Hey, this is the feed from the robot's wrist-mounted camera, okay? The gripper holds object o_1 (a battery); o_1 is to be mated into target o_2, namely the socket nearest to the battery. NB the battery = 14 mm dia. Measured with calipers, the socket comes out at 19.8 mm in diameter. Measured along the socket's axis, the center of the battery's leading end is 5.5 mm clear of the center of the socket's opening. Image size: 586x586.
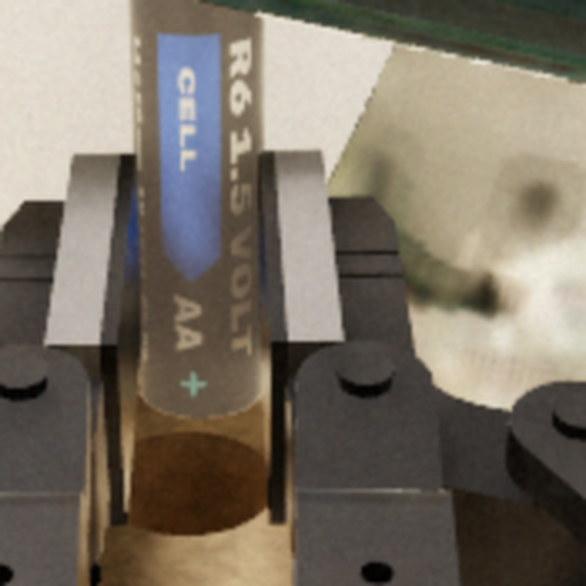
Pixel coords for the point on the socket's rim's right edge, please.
(277, 481)
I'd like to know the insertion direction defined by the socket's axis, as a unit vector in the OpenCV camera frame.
[0.02, 0.83, 0.56]
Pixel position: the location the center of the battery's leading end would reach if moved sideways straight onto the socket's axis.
(187, 441)
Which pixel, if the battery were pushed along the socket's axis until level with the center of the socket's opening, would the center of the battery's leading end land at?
(202, 440)
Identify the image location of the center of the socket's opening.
(187, 482)
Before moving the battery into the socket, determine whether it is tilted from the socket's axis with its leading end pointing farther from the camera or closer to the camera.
closer
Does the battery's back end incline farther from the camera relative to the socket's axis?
yes
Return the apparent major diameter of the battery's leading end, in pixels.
124
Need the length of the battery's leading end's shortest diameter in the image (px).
55
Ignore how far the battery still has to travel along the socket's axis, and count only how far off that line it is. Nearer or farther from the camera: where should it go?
nearer
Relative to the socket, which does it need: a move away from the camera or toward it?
toward
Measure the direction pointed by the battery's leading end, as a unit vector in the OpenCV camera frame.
[0.02, 0.89, 0.45]
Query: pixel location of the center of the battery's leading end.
(201, 400)
